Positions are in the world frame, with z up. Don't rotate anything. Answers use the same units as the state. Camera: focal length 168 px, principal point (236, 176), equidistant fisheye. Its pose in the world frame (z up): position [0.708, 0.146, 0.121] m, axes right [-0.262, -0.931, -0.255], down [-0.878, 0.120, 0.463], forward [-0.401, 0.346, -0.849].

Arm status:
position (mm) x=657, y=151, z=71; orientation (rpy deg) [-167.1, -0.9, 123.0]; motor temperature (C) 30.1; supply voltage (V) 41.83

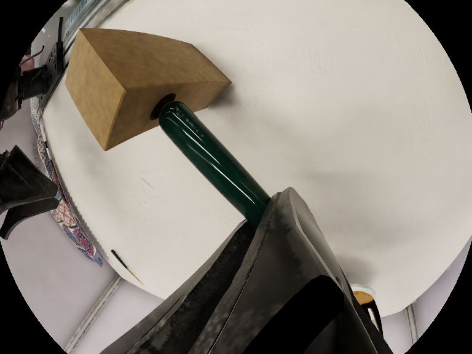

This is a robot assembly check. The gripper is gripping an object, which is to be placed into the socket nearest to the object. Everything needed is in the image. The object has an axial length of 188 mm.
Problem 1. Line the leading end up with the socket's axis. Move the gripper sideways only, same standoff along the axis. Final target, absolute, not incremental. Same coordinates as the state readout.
x=657, y=152, z=71
